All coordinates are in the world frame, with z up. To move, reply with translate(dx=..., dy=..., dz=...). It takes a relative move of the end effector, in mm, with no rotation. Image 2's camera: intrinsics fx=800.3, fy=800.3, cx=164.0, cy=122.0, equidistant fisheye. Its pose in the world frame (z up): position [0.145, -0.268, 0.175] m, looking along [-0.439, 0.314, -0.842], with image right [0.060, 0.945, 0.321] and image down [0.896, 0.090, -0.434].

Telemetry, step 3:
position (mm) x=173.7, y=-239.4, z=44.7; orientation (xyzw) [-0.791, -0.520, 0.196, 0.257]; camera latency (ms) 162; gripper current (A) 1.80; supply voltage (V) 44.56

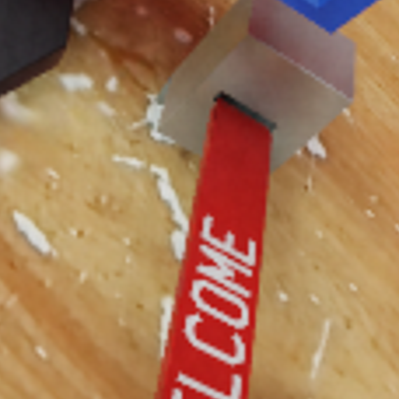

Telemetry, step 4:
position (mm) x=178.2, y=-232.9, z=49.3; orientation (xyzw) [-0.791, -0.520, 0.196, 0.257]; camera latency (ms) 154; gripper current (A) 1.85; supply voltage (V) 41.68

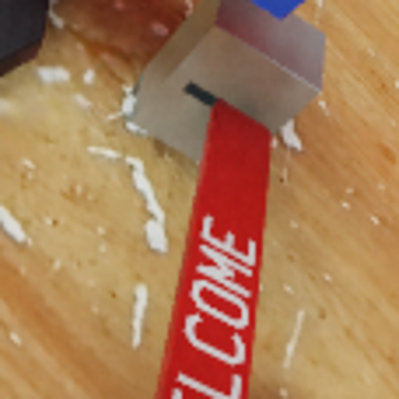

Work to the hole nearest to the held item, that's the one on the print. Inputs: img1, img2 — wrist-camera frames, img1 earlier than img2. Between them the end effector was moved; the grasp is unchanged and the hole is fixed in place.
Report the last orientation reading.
[-0.791, -0.520, 0.196, 0.257]
